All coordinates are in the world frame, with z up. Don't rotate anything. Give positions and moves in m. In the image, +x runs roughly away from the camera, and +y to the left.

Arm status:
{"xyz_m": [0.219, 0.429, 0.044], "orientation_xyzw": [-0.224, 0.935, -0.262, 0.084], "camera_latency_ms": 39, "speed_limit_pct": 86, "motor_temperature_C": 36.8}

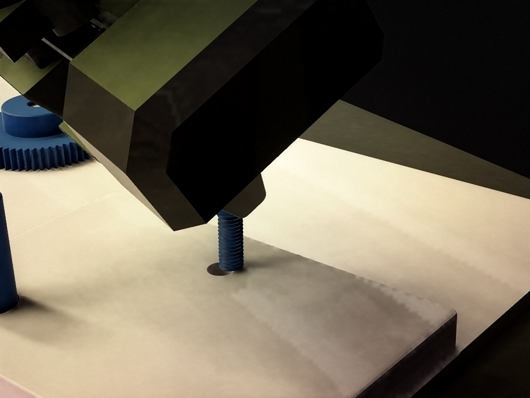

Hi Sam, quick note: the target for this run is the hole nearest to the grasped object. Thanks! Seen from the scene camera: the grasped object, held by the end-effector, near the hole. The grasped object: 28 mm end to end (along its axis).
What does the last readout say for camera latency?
39 ms
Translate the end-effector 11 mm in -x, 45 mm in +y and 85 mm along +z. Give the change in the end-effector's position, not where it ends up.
[-0.011, 0.045, 0.085]
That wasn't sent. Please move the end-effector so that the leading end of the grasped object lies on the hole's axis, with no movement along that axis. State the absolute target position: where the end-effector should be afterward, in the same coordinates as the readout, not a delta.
[0.219, 0.432, 0.044]
